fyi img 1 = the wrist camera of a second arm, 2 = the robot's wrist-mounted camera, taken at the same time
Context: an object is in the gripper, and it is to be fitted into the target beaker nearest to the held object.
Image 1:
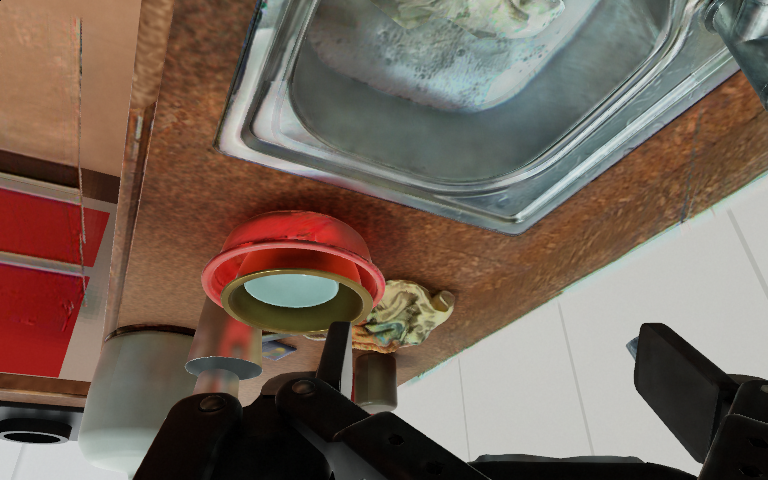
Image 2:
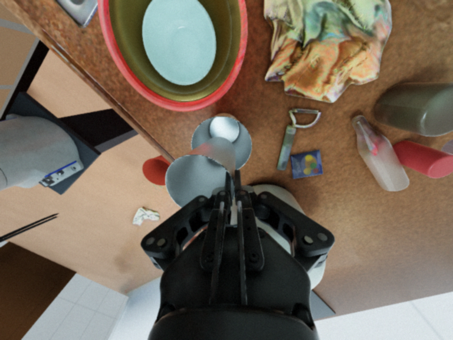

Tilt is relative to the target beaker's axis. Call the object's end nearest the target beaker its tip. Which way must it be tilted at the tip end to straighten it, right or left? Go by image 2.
left

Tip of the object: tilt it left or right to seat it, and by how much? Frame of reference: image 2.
Left by 8°

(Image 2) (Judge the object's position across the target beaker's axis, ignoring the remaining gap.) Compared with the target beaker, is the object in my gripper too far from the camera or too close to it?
It's too far from the camera.

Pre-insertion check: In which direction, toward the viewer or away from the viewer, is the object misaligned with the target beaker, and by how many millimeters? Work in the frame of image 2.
Away from the viewer, 5 mm
